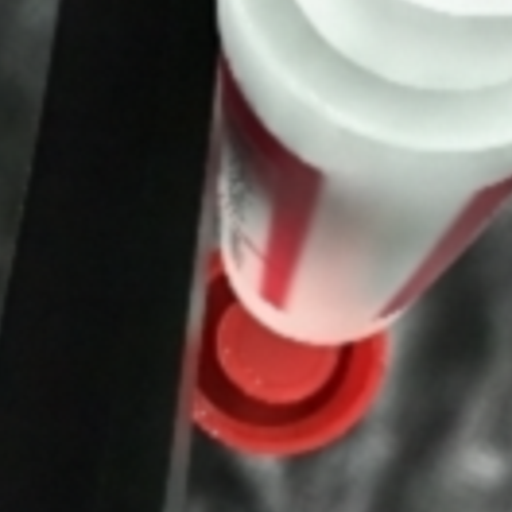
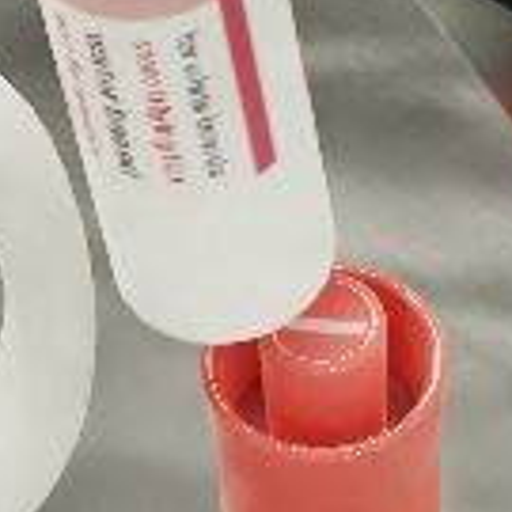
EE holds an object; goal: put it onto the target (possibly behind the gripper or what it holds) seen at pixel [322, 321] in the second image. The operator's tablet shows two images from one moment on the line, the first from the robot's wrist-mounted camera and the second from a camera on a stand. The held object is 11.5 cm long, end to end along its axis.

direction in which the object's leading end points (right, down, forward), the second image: [0.12, 0.57, 0.81]
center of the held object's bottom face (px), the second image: [225, 255]
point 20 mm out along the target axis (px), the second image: [313, 156]
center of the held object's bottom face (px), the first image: [325, 240]

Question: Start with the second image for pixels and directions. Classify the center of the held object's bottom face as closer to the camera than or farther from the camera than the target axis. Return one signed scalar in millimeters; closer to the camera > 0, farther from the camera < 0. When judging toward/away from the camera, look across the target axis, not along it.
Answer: -6
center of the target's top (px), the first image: [281, 343]
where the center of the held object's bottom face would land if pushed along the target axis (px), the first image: [324, 241]
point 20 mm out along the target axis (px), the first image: [302, 344]
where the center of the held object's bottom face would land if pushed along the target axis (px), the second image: [226, 265]

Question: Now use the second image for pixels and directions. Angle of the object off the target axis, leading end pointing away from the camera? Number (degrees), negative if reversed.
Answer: 1.3

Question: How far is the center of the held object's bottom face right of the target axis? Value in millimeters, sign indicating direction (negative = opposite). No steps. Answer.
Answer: -7

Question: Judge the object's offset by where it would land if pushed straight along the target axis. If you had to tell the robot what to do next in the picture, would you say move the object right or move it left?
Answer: I'd say move it right.

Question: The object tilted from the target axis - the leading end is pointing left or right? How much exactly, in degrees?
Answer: right, 5.3°
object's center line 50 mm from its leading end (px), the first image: [367, 130]
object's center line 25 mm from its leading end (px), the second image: [178, 54]

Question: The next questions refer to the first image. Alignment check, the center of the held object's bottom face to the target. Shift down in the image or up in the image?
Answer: down

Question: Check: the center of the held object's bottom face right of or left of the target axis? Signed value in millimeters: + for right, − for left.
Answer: 4

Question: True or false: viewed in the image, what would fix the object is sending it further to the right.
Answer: False

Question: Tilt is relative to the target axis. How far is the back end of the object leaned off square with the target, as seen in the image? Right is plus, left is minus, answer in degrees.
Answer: -2.8°

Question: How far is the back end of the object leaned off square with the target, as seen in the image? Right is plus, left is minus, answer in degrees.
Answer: -2.8°
